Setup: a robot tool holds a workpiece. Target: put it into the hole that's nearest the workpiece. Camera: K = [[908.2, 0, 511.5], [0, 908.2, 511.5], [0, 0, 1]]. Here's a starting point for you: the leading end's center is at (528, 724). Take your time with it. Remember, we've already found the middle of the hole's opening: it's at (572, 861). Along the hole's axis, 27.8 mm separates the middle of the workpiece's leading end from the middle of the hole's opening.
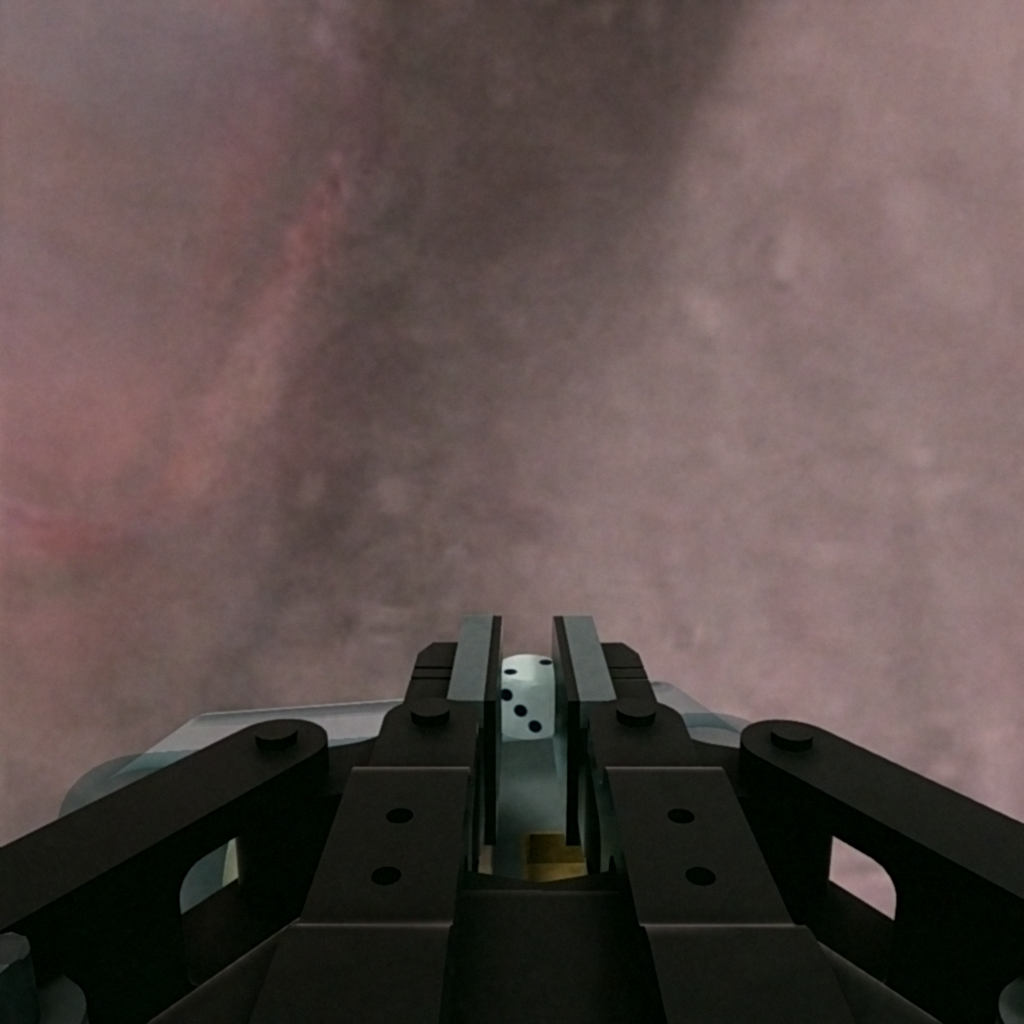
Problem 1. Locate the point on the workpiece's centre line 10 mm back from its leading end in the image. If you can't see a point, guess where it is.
(528, 672)

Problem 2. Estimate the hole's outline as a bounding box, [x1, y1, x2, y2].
[524, 833, 624, 893]

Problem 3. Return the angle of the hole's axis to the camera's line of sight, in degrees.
53

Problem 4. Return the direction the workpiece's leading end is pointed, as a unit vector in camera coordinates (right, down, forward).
[0.00, 0.96, 0.27]

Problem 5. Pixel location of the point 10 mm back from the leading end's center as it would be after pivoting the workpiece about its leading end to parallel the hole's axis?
(528, 672)

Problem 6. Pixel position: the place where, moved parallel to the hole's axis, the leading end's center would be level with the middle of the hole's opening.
(526, 861)

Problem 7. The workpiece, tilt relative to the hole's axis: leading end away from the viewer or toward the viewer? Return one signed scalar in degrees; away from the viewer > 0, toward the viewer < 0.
0

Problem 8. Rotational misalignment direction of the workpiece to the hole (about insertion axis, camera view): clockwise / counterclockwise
clockwise

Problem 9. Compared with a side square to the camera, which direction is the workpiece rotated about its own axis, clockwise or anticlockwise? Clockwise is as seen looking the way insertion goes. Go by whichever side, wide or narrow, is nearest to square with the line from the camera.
Clockwise

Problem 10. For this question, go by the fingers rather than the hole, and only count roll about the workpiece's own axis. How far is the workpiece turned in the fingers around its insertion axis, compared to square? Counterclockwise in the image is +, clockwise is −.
-14°
